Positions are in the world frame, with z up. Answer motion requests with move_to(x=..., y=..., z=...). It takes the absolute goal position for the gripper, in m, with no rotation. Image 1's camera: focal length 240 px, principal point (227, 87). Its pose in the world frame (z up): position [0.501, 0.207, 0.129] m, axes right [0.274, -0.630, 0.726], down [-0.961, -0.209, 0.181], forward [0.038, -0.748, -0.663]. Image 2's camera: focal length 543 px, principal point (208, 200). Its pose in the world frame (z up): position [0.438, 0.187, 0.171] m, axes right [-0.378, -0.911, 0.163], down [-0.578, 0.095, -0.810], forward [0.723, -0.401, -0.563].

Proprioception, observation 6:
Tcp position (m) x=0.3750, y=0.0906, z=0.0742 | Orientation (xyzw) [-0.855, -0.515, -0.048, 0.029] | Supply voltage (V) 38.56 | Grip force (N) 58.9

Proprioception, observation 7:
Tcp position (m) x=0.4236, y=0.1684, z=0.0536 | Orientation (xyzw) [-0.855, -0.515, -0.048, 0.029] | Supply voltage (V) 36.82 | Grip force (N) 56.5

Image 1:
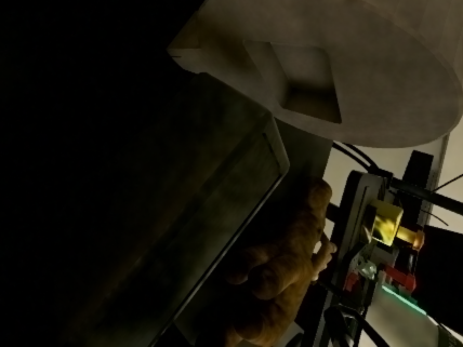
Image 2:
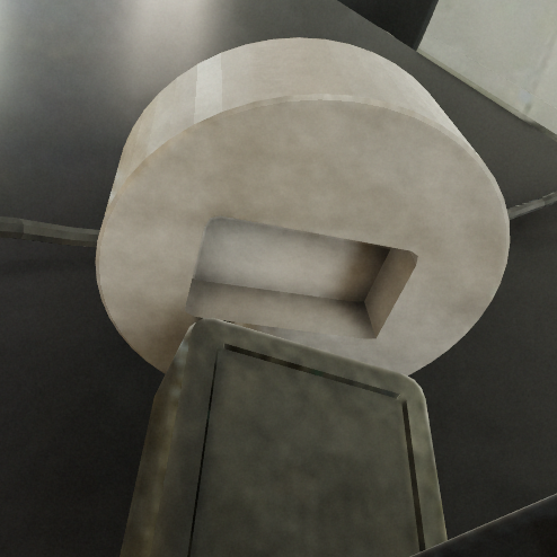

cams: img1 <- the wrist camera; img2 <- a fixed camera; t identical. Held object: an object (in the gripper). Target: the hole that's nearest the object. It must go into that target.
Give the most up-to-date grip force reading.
56.5 N

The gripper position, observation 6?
x=0.3750, y=0.0906, z=0.0742

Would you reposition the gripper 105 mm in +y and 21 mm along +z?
move_to(x=0.4236, y=0.2734, z=0.0746)

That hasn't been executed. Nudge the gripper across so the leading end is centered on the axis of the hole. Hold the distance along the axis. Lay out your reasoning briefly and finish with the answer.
Now at x=0.4236, y=0.1684, z=0.0536
Move by x=-0.0015, y=-0.0035, z=0.0076
x: 0.4236 - 0.0015 = 0.4221
y: 0.1684 - 0.0035 = 0.1649
z: 0.0536 + 0.0076 = 0.0612
Final answer: move_to(x=0.4221, y=0.1649, z=0.0612)
